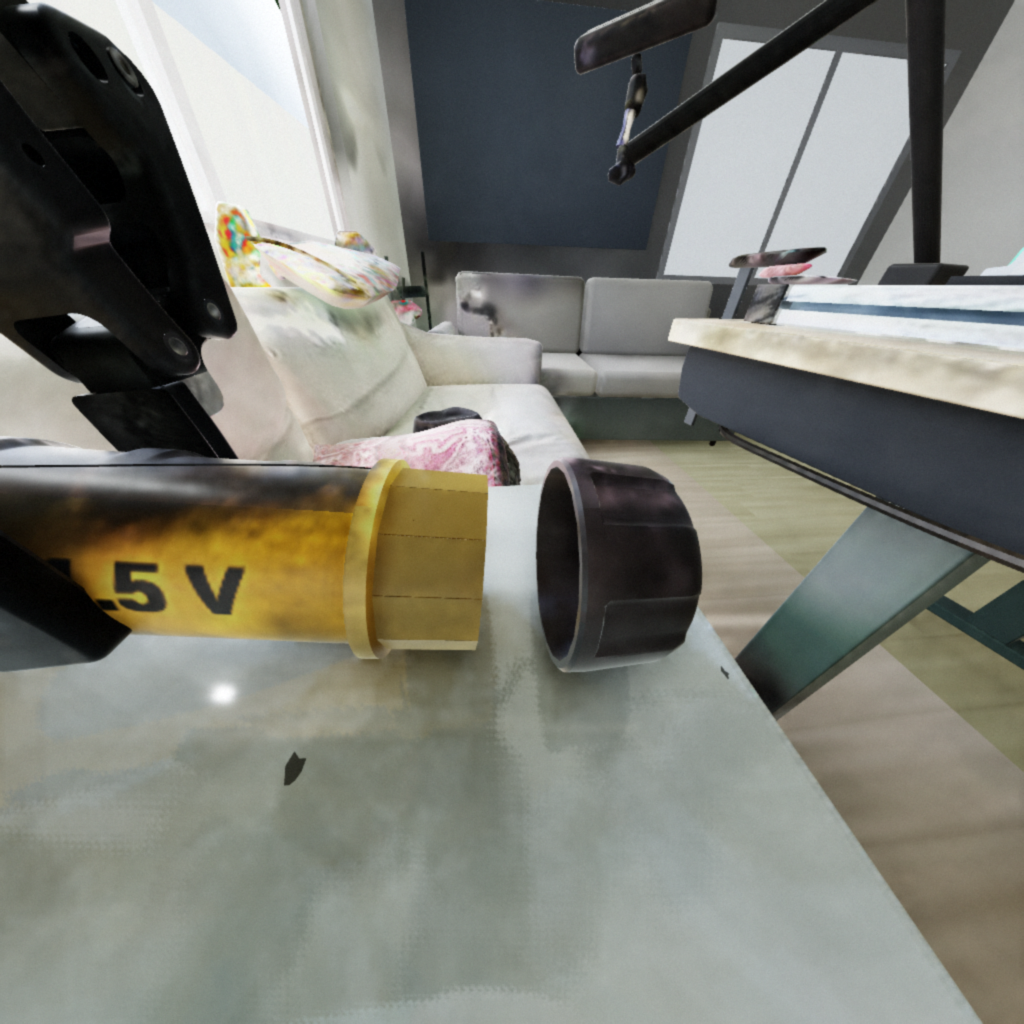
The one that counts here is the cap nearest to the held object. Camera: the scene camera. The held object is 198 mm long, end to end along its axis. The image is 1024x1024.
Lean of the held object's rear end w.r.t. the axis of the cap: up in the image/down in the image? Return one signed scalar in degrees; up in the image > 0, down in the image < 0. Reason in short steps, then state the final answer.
Leading end at x=480, y=558
50 mm back along its center line: x=283, y=549
If it were straight, that would be at x=288, y=558
The difference has a component of 9.6 px up in the image
At about 3.94 px/mm, that's 9.6 / 3.94 = 2.4 mm
Its rear end leans asin(2.4 / 50) = 3° that way, so its leading end points down in the image
=> +3
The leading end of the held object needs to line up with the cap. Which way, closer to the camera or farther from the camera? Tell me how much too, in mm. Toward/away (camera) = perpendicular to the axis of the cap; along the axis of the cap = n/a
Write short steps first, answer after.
Leading end at x=480, y=558, cap at x=551, y=559
Gap along the axis ≈ 18.3 mm
Pushed straight in, it lands at x=546, y=558
Its miss has a component of 5.2 px farther from the camera
Scale that way ≈ 0.77 px/mm
Offset = 5.2 / 0.77 = 6.8 mm
=> 6.8 mm closer
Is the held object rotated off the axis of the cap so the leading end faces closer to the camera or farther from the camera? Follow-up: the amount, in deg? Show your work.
Leading end at x=480, y=558
50 mm back along its center line: x=283, y=549
If it were straight, that would be at x=288, y=558
The difference has a component of 6.4 px closer to the camera
At about 2.48 px/mm, that's 6.4 / 2.48 = 2.6 mm
Its rear end leans asin(2.6 / 50) = 3° that way, so its leading end points farther from the camera
=> 3 degrees farther
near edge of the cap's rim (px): x=579, y=559
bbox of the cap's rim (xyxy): [536, 466, 579, 659]
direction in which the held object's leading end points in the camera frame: [0.99, 0.07, 0.13]
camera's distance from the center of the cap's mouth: 8.1 cm
